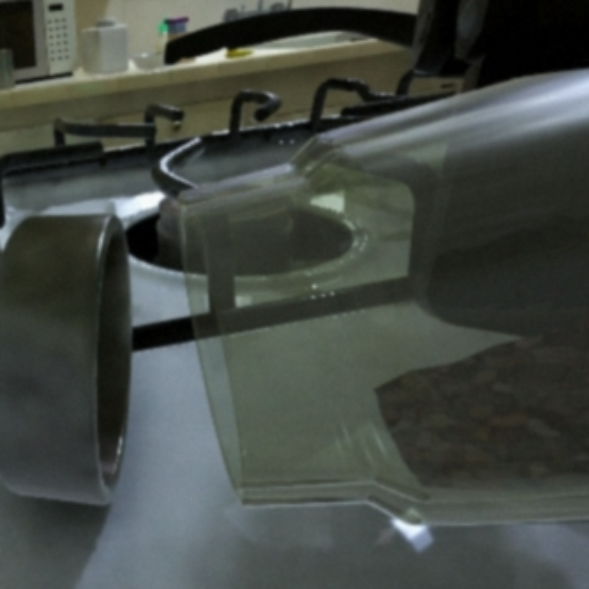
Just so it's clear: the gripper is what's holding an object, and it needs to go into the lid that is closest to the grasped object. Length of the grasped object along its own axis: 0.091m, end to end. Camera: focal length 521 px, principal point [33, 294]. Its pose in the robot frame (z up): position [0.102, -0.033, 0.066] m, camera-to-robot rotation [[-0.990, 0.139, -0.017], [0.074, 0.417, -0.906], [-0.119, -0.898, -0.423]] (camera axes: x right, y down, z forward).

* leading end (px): [212, 342]
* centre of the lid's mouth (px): [117, 355]
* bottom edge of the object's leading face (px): [244, 502]
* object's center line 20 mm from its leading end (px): [401, 313]
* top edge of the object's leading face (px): [183, 198]
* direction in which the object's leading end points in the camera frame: [-0.91, 0.20, 0.37]
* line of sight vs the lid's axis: 83°
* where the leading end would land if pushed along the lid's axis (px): [105, 338]

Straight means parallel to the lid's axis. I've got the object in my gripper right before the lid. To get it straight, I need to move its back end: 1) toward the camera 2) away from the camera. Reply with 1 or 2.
2

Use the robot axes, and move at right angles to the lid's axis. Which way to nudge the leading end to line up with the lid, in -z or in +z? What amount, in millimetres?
8.9 mm -z

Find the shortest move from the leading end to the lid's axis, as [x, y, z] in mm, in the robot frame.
[-3.2, -9.4, -8.9]

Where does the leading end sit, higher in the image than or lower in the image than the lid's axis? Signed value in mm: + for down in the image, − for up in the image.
-2.3

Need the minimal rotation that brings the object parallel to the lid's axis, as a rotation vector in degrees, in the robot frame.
[-4, -13, 0]

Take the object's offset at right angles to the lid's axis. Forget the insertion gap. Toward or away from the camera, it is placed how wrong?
Too much toward the camera

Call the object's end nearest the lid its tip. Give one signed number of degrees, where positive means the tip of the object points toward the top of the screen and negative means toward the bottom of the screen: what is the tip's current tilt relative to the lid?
-11

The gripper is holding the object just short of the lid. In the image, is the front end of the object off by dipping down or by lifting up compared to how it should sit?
down
